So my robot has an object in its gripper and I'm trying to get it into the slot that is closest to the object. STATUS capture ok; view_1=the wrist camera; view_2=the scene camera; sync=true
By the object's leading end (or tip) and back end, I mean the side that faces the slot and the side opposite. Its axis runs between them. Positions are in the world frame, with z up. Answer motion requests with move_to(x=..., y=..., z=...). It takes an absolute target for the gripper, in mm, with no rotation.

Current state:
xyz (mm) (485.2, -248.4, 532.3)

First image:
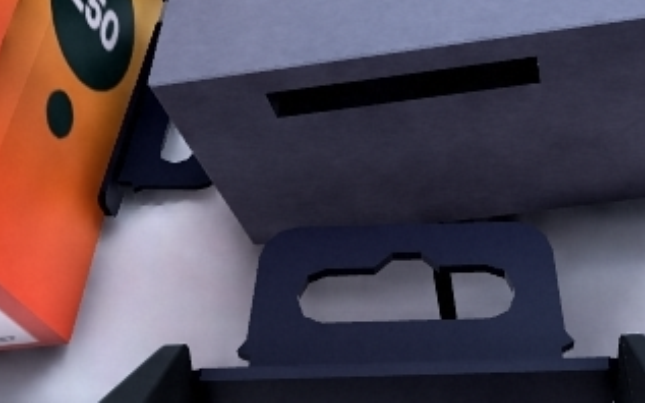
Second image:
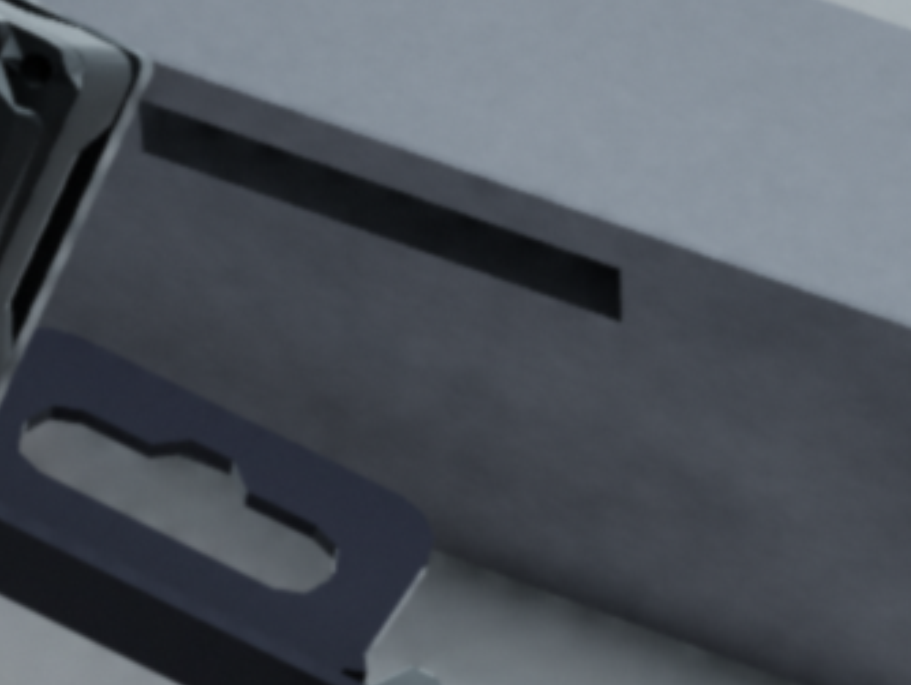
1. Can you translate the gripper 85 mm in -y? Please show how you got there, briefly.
Now at (485.2, -248.4, 532.3)
Move by (0.0, -85.0, 0.0)
x: 485.2 + 0.0 = 485.2
y: -248.4 - 85.0 = -333.4
z: 532.3 + 0.0 = 532.3
So: move_to(x=485.2, y=-333.4, z=532.3)
